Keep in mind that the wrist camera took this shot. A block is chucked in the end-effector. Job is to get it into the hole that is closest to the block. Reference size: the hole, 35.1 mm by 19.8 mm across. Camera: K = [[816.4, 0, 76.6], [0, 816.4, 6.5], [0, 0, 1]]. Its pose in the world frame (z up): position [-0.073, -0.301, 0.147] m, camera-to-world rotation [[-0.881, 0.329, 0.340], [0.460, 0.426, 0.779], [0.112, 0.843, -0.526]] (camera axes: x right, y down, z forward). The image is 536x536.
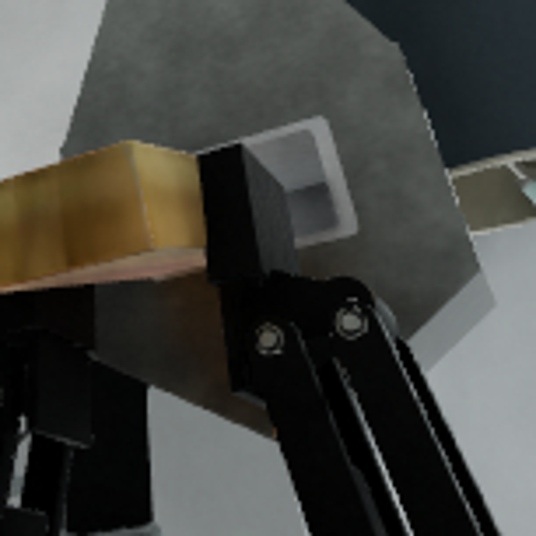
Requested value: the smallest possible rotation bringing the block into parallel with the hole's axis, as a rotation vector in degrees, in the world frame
[11, 0, -4]
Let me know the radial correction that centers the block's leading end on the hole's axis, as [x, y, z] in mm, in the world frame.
[-6.3, 0.0, -4.4]
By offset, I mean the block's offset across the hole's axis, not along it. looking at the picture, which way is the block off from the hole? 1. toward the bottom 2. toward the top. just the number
1
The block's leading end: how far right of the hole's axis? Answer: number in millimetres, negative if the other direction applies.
-6
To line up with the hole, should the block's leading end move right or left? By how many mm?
right, 6 mm
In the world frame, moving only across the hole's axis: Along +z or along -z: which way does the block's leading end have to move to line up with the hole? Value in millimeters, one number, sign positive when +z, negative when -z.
-4
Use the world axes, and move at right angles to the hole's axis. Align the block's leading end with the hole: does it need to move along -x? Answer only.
yes
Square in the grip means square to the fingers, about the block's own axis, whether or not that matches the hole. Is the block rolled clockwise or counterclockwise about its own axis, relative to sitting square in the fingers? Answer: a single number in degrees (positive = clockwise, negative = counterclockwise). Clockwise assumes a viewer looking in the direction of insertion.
0
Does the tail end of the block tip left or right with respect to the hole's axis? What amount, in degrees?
left, 3°
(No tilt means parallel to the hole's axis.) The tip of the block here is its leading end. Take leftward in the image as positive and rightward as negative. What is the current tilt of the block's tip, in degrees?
-3°
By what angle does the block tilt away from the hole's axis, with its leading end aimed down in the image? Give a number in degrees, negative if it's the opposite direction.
-11
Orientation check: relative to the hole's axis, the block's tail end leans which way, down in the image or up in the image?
down
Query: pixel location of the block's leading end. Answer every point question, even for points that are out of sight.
(206, 225)
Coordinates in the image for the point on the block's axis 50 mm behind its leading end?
(79, 220)
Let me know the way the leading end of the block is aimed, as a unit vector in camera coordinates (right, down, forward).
[0.49, 0.24, 0.84]
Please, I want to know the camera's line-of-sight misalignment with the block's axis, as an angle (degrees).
21°
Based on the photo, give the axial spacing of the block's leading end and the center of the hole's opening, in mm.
3 mm
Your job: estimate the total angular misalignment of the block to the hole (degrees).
12°
